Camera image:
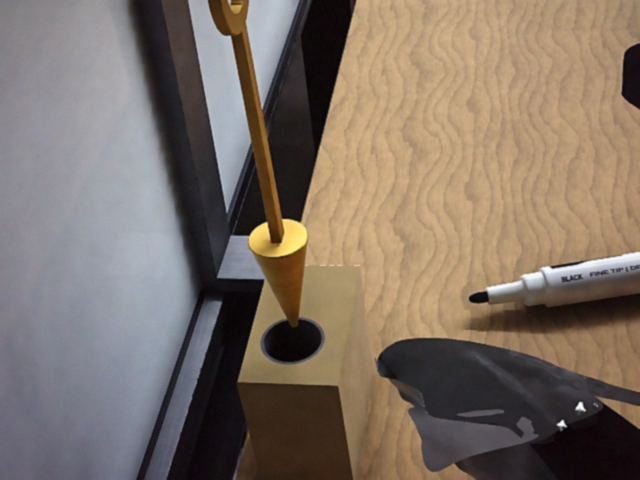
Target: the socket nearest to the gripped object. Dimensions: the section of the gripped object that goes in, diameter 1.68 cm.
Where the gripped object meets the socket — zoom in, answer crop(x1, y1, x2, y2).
crop(130, 170, 380, 420)
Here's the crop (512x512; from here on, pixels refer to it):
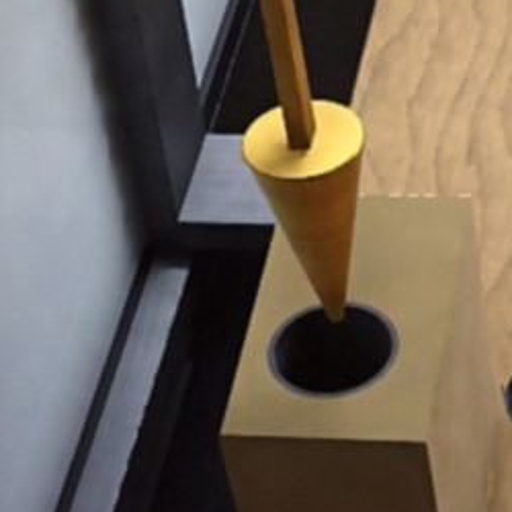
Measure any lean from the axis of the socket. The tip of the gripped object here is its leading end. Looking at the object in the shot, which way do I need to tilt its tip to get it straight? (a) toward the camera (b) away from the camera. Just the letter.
b
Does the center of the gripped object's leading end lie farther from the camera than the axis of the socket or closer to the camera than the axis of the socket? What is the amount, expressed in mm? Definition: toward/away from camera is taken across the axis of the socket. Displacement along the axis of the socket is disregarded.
1.8 mm closer
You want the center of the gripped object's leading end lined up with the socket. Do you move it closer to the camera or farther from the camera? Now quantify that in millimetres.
1.8 mm farther
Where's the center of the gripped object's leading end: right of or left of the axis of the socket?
right
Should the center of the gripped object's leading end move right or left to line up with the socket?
left
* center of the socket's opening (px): [332, 348]
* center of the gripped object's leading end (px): [336, 318]
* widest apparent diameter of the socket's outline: 120 px
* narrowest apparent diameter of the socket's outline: 86 px
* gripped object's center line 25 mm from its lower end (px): [312, 188]
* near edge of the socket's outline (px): [341, 391]
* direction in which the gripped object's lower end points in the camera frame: [0.12, 0.77, 0.63]
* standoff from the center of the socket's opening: 7.7 mm
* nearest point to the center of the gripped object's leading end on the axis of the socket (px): [325, 312]
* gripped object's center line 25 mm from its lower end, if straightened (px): [312, 191]
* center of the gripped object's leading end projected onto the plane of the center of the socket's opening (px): [343, 355]
